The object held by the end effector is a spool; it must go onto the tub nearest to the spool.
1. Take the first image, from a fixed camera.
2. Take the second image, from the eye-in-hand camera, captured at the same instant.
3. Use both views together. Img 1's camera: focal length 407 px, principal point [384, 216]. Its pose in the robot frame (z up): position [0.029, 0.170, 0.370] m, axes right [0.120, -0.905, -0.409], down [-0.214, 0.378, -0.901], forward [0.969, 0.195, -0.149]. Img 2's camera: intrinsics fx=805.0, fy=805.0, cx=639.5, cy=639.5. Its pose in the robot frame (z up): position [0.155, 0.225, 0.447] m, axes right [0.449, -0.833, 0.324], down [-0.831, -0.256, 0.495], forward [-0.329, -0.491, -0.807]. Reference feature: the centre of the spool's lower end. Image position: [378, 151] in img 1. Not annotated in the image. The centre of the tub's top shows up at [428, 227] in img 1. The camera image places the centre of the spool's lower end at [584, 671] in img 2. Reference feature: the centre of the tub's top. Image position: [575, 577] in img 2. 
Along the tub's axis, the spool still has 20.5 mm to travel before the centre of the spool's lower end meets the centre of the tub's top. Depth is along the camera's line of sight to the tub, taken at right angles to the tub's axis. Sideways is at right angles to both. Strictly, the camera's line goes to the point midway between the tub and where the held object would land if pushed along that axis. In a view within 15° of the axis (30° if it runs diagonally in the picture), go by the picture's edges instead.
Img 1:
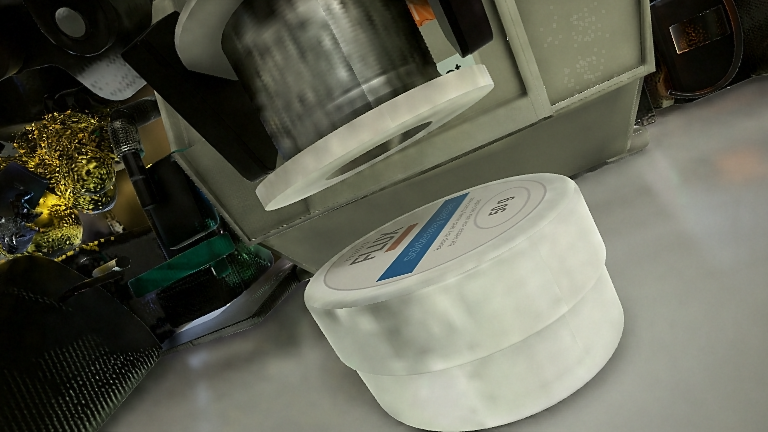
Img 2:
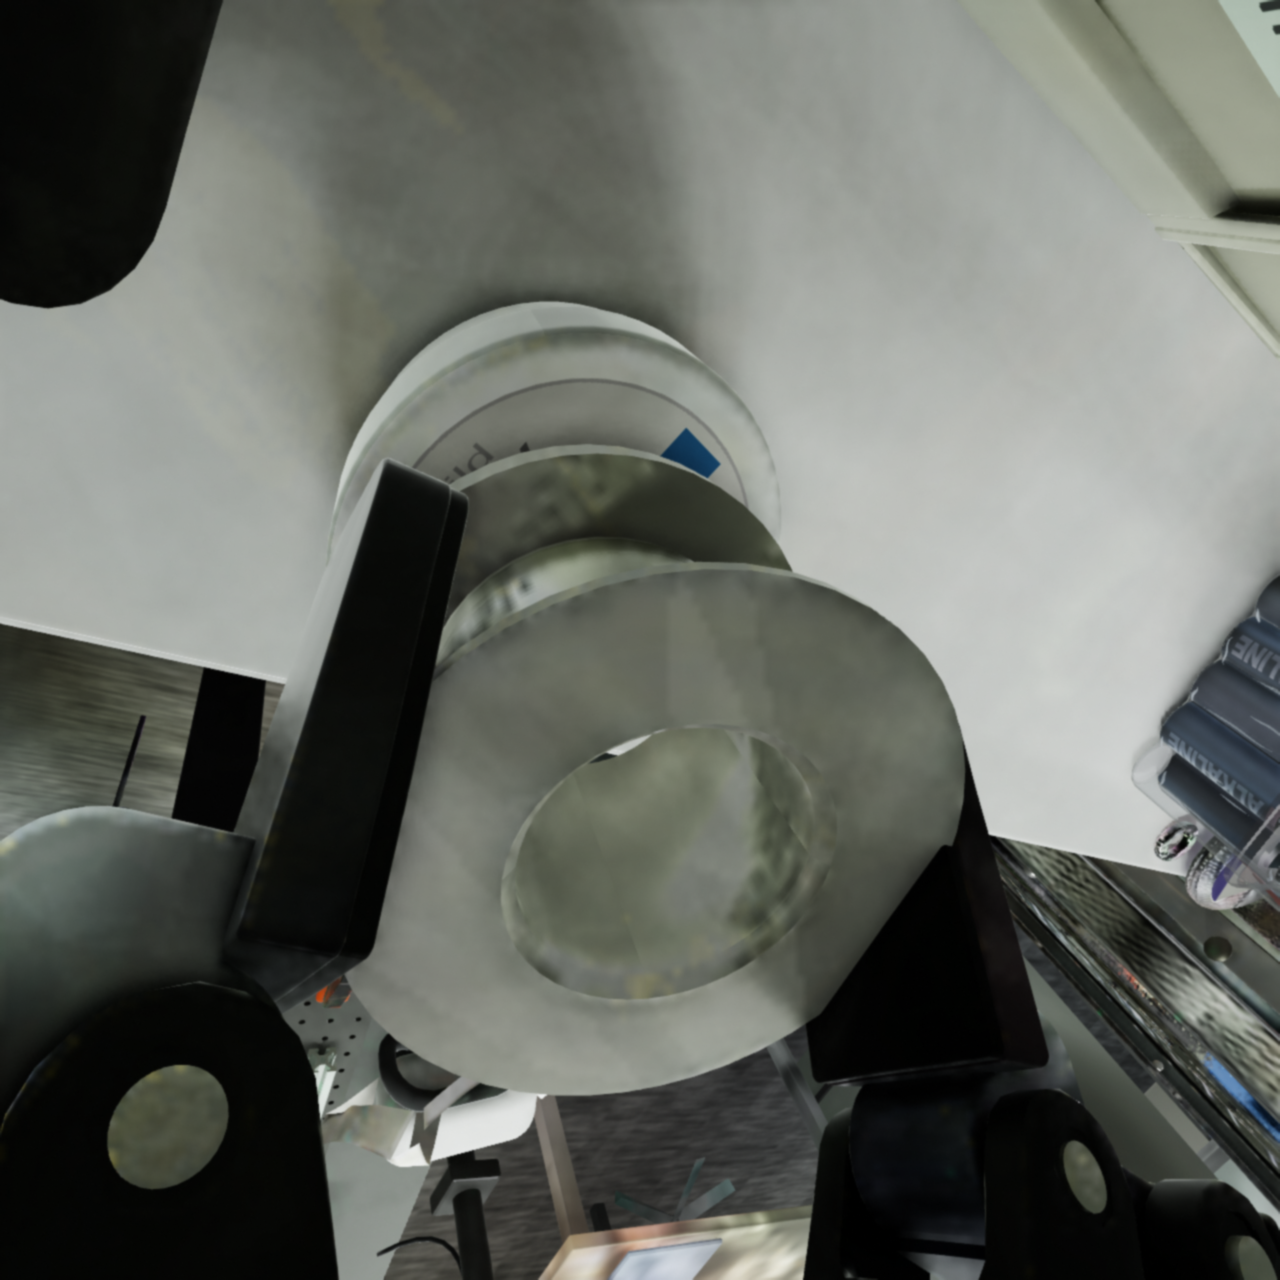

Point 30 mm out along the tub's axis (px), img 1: [375, 105]
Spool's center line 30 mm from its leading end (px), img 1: [311, 26]
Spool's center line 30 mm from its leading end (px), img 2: [664, 826]
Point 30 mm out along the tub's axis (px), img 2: [646, 696]
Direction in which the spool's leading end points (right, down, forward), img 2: [-0.29, -0.41, 0.87]
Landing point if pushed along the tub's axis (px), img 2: [545, 593]
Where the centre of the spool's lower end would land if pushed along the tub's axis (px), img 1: [416, 236]
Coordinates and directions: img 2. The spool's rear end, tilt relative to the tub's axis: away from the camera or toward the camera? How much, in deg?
Toward, 6°
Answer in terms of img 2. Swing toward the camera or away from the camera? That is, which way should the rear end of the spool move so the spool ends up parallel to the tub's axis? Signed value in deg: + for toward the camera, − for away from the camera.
-6
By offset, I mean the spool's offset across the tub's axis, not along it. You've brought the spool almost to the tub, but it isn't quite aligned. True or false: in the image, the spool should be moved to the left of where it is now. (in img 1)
False
